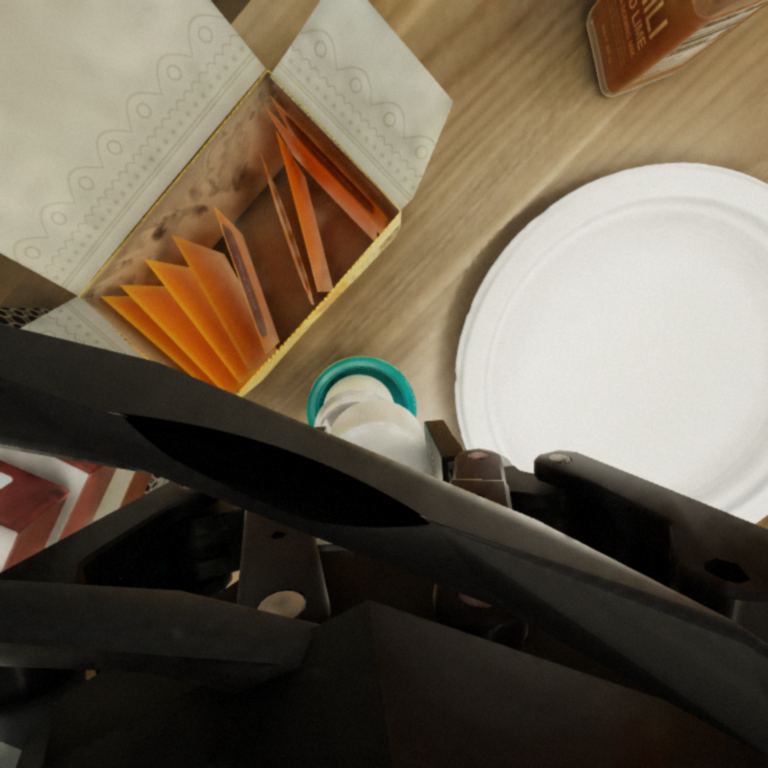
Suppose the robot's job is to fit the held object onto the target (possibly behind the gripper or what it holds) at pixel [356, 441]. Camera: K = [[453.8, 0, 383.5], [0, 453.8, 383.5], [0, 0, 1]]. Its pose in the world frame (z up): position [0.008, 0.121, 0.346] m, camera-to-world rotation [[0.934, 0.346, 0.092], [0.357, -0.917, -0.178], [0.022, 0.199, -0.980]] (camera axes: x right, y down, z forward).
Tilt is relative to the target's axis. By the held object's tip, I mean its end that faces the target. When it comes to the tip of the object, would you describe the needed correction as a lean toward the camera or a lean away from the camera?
Away
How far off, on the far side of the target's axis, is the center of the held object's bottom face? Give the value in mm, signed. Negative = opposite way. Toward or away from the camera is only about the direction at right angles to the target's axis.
-2.6
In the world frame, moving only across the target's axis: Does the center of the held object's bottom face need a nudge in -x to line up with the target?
Yes
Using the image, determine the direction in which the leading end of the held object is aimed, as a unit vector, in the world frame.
[-0.06, 0.11, -0.99]
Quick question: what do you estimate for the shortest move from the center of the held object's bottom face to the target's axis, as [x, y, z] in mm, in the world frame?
[-5.9, -4.6, 0.0]
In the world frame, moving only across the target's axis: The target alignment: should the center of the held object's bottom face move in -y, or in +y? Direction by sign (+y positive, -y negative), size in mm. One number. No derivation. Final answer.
-4.6
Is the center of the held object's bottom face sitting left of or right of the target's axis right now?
Right
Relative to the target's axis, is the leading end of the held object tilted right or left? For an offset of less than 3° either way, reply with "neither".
neither
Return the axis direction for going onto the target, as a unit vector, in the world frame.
[0.00, 0.00, -1.00]
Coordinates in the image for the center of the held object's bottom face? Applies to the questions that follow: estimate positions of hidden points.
(376, 444)
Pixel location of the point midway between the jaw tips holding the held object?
(377, 451)
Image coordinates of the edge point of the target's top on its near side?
(358, 401)
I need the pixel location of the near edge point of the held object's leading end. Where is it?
(379, 399)
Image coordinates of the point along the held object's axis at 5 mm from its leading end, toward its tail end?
(376, 451)
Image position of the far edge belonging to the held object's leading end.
(373, 486)
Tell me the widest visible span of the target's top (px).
83 px
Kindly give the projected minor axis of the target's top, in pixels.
79 px
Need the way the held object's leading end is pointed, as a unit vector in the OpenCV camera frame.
[-0.04, -0.32, 0.95]
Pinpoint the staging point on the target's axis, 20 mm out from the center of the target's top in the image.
(353, 462)
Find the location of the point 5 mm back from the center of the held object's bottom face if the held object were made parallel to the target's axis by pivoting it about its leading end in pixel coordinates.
(376, 449)
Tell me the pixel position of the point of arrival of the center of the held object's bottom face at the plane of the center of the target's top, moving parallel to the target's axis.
(376, 435)
